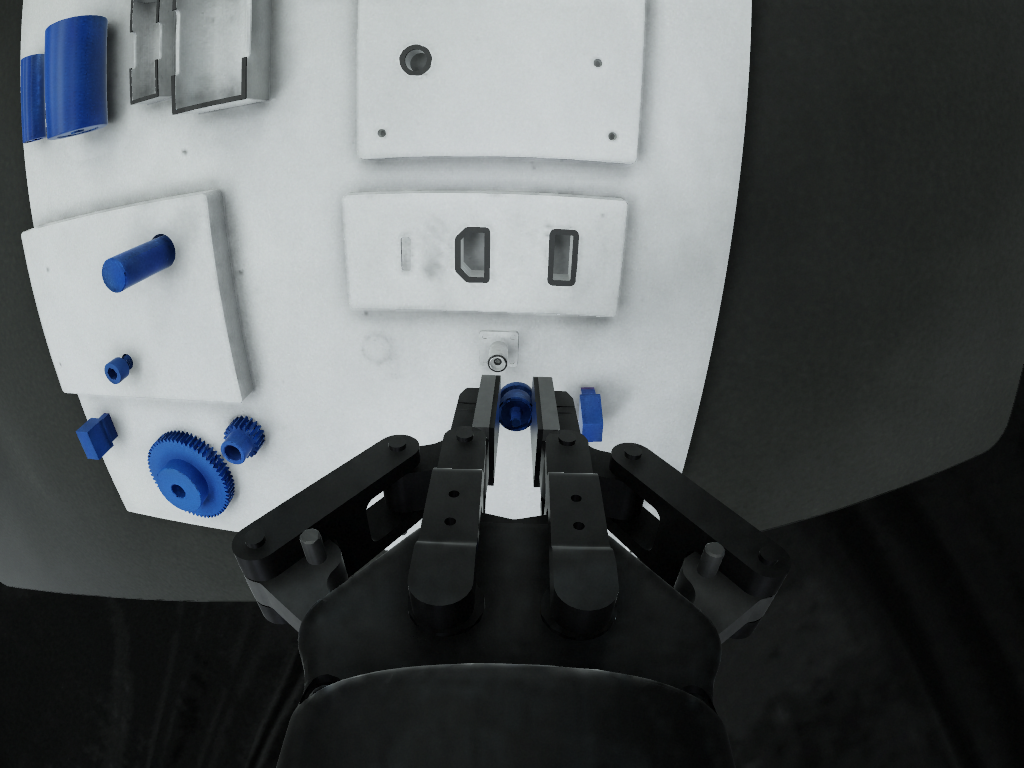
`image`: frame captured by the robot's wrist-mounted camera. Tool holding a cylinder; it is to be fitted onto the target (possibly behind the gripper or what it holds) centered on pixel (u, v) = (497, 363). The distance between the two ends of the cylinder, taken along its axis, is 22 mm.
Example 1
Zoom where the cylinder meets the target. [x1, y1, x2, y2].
[450, 330, 600, 480]
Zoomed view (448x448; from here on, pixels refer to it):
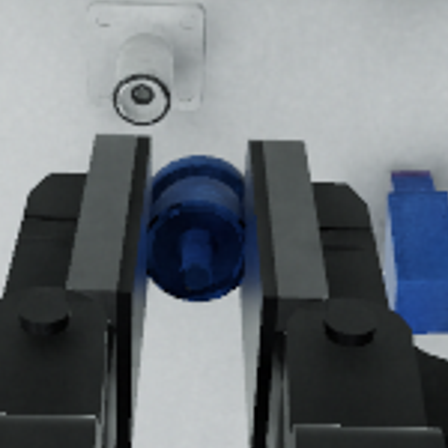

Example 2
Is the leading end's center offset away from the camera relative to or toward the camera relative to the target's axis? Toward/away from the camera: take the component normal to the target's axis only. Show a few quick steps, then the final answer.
Leading end at (198, 204), target at (141, 100)
Gap along the axis ≈ 25.9 mm
Pushed straight on, it lands at (199, 114)
Its miss has a component of 10.2 px away from the camera
Scale that way ≈ 6.25 px/mm
Offset = 10.2 / 6.25 = 1.6 mm
=> Away

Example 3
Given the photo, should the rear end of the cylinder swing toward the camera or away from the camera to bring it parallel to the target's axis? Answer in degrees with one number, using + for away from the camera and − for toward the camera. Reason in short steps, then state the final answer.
If it were straight, the cylinder would be seen about 30° from end-on
It's seen about 22° from end-on
Its rear end leans 30 - 22 = 8° toward the camera, so its leading end points away from the camera
=> 8
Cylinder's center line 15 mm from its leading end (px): (197, 252)
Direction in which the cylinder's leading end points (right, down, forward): [0.01, -0.35, 0.94]
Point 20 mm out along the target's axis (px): (135, 167)
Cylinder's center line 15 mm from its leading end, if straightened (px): (197, 267)
